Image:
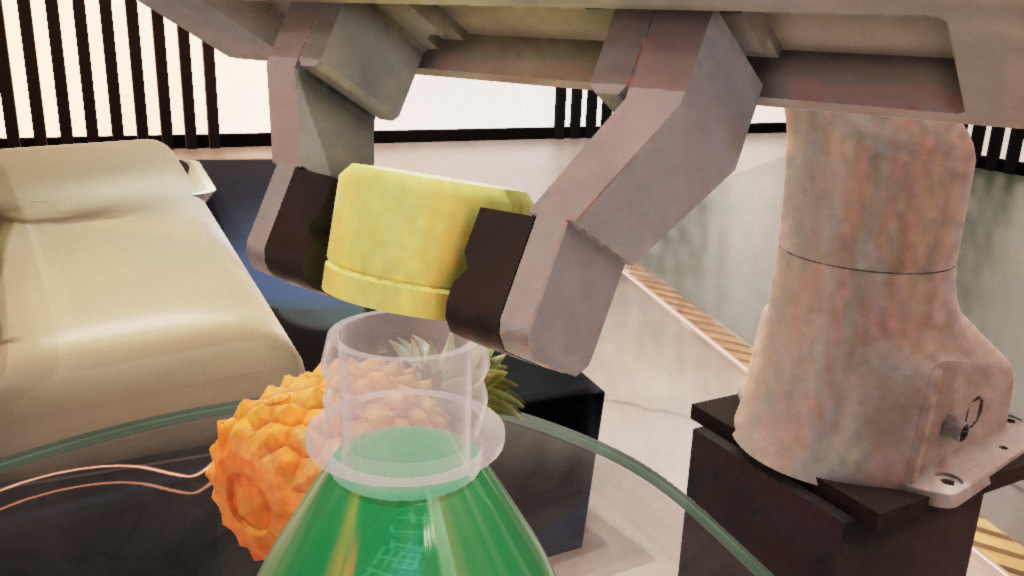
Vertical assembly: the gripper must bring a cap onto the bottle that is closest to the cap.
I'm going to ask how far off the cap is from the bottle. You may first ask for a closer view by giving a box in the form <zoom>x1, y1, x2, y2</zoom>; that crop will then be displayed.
<zoom>260, 110, 610, 460</zoom>
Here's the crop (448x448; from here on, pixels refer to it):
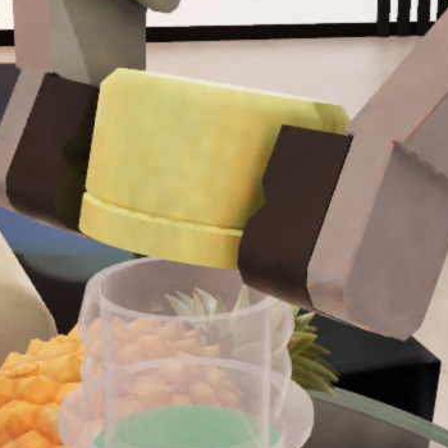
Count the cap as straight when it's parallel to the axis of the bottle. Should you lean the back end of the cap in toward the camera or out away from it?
toward
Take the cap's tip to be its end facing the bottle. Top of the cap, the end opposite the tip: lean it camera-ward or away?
Camera-ward
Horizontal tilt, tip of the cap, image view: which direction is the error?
Left
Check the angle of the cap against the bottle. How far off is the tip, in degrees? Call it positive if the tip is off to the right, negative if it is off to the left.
-8°
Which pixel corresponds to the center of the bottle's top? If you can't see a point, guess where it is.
(187, 285)
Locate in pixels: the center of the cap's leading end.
(207, 242)
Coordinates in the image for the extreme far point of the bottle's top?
(188, 253)
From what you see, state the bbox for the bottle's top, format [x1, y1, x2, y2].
[83, 253, 288, 323]
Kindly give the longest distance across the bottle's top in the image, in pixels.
205 px
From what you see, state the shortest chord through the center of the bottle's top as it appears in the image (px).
69 px
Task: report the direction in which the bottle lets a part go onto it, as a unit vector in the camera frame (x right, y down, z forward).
[-0.03, 0.96, 0.29]
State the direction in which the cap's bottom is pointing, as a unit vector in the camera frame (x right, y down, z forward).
[-0.16, 0.98, 0.13]
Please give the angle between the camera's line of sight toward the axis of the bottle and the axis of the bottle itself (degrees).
70°
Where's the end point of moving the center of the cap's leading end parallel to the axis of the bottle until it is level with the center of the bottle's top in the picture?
(207, 290)
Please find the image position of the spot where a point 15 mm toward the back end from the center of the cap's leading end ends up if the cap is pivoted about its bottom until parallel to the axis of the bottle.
(207, 122)
